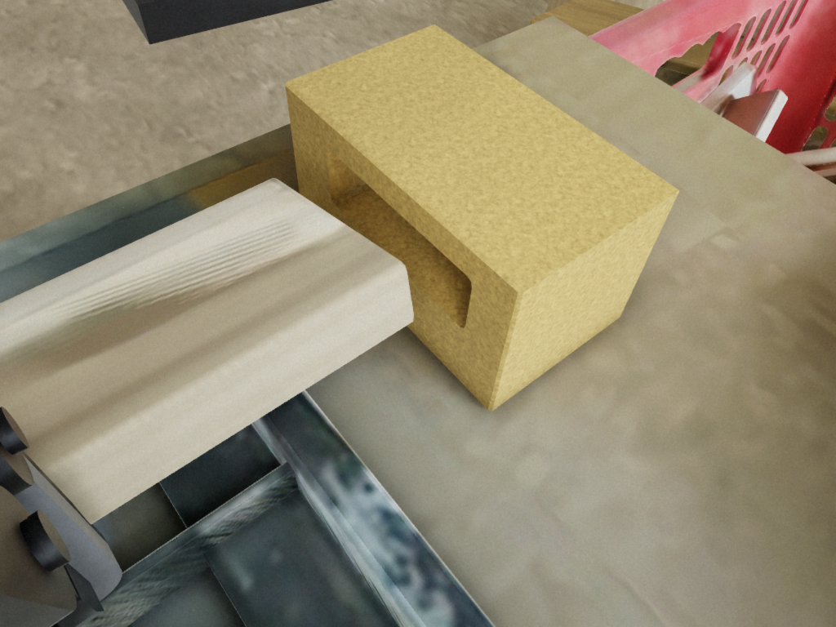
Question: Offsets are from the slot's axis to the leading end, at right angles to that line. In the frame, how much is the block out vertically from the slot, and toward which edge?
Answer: 4 mm, toward the top edge

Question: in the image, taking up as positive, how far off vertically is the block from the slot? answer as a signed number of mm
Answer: +4 mm

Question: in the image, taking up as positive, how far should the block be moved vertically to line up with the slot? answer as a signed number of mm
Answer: -4 mm

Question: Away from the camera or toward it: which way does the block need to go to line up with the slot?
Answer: away

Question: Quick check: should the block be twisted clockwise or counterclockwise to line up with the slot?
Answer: clockwise
